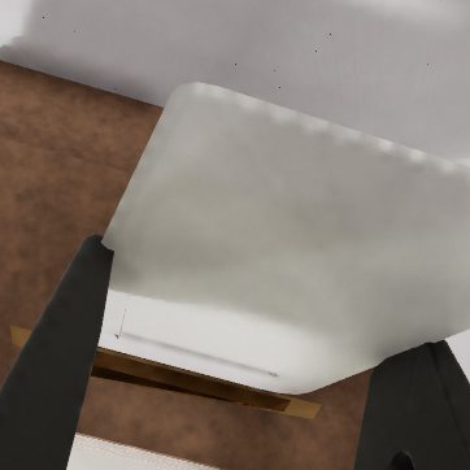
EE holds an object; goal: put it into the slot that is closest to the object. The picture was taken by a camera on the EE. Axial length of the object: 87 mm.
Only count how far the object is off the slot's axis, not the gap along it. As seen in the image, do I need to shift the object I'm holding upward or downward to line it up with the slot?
downward
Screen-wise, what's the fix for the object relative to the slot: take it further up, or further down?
Take it further down on the screen.
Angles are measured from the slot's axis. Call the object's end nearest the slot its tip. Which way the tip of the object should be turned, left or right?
It should be turned to the right.
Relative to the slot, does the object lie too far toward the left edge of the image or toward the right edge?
It lies too far toward the right edge.
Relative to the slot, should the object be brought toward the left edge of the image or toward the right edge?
It should be brought toward the left edge.
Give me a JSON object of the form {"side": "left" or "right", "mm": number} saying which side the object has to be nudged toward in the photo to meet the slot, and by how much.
{"side": "left", "mm": 1.3}
